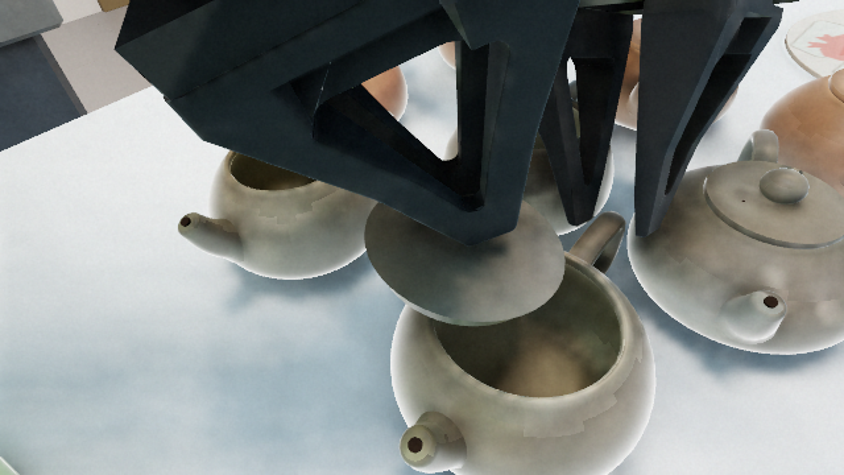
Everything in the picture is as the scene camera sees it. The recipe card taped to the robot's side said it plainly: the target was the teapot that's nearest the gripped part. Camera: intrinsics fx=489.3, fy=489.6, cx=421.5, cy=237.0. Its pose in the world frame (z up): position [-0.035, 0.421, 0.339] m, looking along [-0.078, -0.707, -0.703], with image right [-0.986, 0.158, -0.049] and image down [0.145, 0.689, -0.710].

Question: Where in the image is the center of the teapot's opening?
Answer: [524, 311]

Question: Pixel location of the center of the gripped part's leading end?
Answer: [460, 259]

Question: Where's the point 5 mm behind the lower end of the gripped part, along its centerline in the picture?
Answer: [463, 247]

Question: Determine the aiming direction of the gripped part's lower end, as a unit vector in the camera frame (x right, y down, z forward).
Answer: [-0.12, 0.72, 0.69]

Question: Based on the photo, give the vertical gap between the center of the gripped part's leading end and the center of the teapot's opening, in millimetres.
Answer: 6.9 mm

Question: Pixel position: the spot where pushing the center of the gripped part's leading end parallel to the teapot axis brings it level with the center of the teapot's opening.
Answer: [460, 274]

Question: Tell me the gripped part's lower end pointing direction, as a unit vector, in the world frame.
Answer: [0.17, -0.01, -0.99]

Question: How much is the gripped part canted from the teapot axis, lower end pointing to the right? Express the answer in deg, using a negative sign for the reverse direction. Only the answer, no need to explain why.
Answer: -9.5

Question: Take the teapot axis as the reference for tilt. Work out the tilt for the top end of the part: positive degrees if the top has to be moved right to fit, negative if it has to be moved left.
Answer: -9.5°

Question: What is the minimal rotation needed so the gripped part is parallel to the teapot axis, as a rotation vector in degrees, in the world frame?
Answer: [1, 10, 0]

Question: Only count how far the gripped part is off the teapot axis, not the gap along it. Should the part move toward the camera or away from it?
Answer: toward

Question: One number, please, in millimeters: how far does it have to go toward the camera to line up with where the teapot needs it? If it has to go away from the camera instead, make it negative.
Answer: +12.2 mm

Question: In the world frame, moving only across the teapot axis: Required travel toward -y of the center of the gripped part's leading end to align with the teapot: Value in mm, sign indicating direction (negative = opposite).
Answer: -17.8

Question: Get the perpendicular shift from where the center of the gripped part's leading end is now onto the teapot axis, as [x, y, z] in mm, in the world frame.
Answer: [-15.1, 17.8, 0.0]
